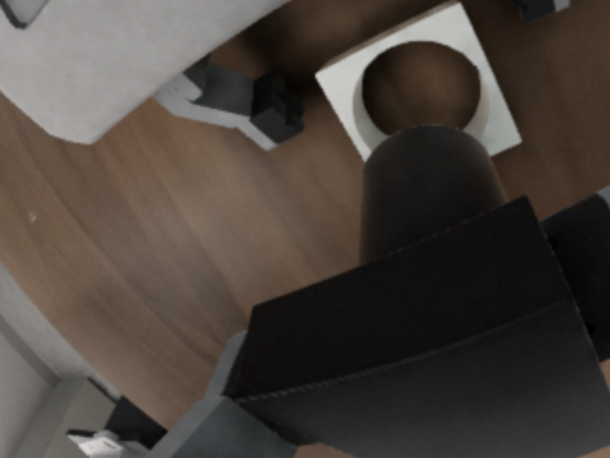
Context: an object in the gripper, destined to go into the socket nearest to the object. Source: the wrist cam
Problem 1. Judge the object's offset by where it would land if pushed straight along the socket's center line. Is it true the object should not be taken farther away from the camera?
Yes
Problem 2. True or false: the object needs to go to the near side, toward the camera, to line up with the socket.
True
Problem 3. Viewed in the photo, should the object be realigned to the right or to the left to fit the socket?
Left
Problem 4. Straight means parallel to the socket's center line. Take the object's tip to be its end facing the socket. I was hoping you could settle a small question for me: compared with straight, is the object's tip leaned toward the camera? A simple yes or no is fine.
Yes
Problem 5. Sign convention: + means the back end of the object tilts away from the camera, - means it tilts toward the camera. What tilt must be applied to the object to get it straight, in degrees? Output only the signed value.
-8
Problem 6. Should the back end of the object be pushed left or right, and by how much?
Left, 5°
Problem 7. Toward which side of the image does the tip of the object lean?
Left
